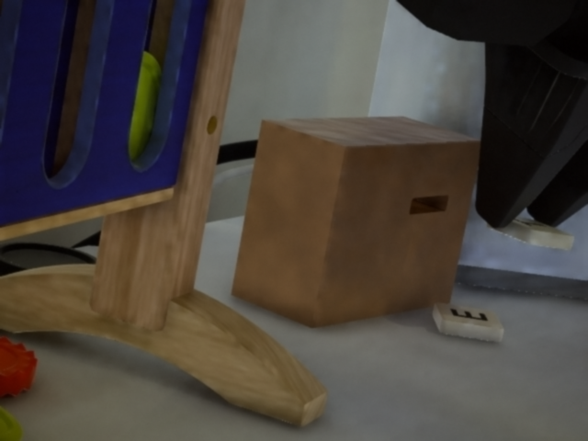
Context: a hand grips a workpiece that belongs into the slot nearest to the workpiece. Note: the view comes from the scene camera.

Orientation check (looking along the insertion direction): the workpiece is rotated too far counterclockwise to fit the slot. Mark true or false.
False
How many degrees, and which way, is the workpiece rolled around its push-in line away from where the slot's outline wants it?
6.5° clockwise.
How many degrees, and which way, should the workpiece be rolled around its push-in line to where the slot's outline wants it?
6.5° counterclockwise.
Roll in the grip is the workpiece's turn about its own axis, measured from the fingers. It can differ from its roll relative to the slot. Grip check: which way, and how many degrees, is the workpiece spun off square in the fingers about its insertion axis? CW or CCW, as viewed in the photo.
CW 6.8°
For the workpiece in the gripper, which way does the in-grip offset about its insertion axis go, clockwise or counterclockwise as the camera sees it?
clockwise
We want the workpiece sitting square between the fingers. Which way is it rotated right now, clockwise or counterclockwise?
Right now it's rotated clockwise, by 6.8°.
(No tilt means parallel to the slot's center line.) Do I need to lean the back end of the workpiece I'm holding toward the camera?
No.
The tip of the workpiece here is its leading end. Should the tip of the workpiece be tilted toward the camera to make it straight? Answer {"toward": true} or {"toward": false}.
{"toward": true}
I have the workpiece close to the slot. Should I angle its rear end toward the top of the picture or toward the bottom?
Top
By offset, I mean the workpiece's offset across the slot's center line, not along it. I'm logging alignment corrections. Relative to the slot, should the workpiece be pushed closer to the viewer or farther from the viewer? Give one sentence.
It should be pushed closer to the viewer.
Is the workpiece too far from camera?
Yes
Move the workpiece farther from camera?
No
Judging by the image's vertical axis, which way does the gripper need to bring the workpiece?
Down
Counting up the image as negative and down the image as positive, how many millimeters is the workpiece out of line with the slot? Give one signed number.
-2.4 mm
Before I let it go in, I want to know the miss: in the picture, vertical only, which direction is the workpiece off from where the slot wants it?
Up
